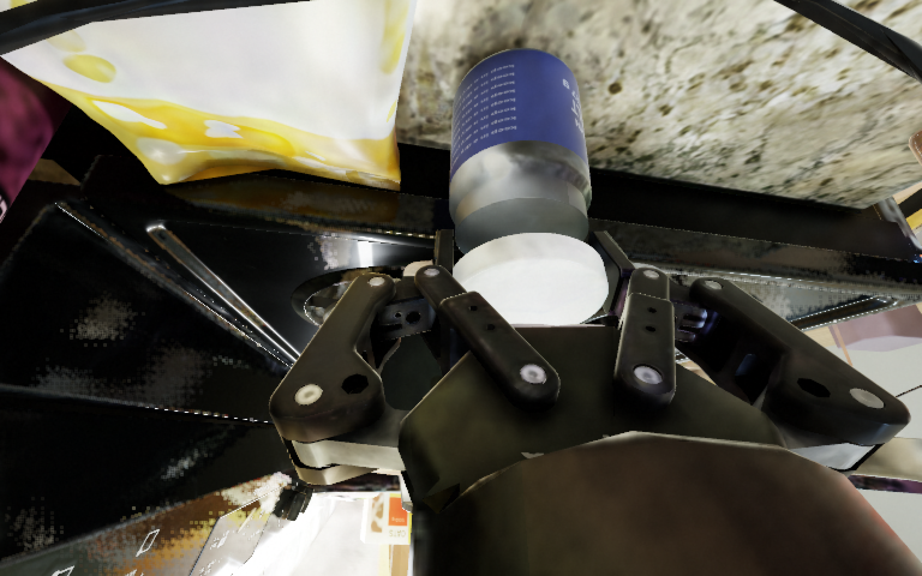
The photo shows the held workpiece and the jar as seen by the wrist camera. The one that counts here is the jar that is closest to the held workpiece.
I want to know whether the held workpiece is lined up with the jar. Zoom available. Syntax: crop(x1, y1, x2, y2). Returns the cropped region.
crop(390, 140, 660, 410)
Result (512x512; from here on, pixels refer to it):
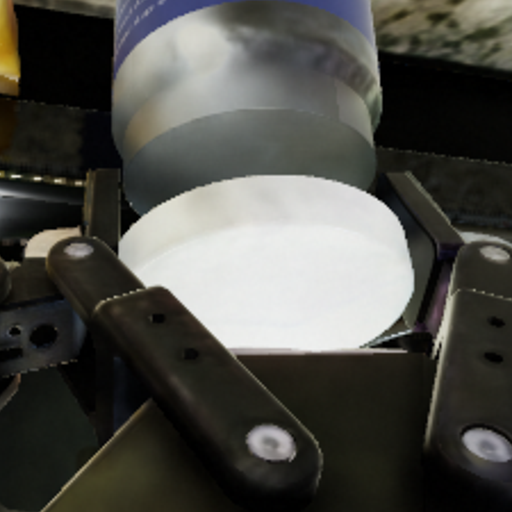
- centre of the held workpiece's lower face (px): [254, 270]
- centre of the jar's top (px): [246, 187]
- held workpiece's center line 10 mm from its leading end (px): [259, 308]
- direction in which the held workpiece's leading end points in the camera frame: [-0.01, -0.84, 0.54]
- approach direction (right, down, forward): [0.01, -0.92, 0.39]
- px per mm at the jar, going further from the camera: 2.2
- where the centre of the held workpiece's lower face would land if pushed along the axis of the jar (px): [249, 196]
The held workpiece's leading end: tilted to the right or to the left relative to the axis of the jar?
left
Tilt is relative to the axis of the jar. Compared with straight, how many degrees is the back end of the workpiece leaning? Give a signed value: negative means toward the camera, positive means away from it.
-9°
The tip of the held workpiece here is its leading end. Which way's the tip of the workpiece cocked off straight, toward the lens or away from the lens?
Away
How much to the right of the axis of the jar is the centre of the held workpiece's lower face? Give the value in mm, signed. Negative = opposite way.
0.5
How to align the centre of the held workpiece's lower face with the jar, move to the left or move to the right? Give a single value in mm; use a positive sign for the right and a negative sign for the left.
-0.5
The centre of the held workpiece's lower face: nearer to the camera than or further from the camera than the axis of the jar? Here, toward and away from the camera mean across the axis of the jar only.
further
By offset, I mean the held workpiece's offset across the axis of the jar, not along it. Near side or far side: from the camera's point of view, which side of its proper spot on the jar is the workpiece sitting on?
Far side
